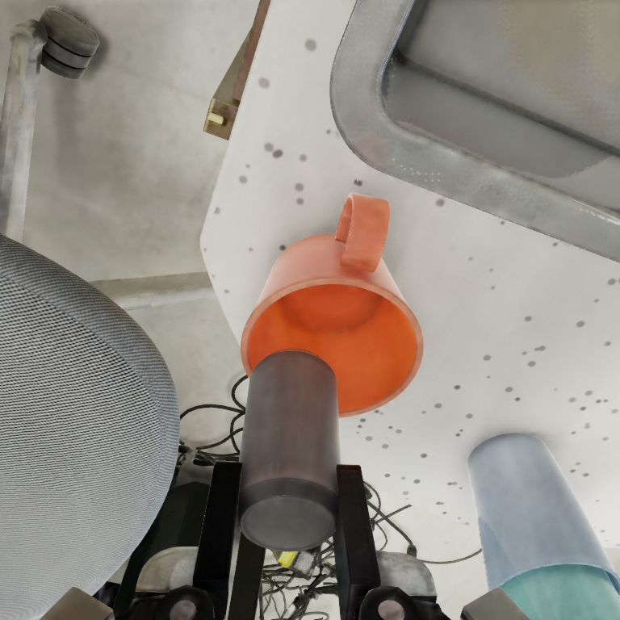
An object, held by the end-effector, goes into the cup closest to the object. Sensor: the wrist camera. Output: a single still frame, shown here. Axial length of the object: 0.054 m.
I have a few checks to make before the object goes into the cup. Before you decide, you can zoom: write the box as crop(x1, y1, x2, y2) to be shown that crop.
crop(130, 180, 500, 550)
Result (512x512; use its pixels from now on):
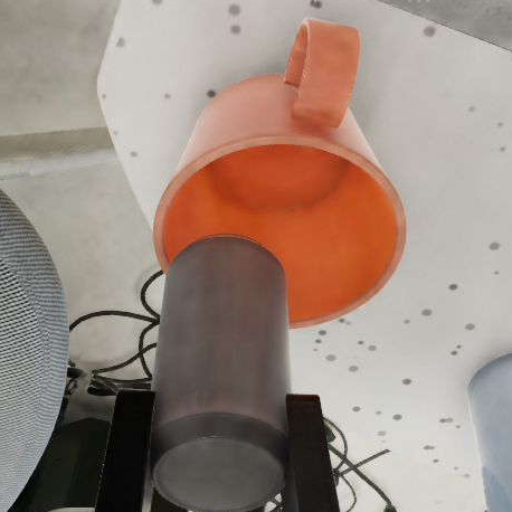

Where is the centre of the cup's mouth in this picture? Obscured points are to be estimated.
(279, 242)

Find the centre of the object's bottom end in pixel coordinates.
(226, 272)

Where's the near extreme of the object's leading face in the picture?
(225, 230)

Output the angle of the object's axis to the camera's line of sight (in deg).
43

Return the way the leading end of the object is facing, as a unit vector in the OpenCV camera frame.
[0.00, -0.58, 0.81]

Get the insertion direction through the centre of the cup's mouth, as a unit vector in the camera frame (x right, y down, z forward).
[0.01, -0.59, 0.81]

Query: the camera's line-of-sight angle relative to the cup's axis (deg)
41

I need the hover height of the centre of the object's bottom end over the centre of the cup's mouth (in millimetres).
1.8

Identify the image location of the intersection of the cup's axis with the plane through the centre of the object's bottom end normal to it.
(279, 247)

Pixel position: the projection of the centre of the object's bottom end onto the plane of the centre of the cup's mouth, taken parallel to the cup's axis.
(226, 266)

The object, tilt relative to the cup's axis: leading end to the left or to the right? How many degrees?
0 deg

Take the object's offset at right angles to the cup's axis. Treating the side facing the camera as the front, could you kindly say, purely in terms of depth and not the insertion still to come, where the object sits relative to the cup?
Behind it

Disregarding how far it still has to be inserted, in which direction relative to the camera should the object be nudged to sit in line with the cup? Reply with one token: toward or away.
toward

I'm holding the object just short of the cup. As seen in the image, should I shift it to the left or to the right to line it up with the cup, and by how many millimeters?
To the right, 12.2 mm

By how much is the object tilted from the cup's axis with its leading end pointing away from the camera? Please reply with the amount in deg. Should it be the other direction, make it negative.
0
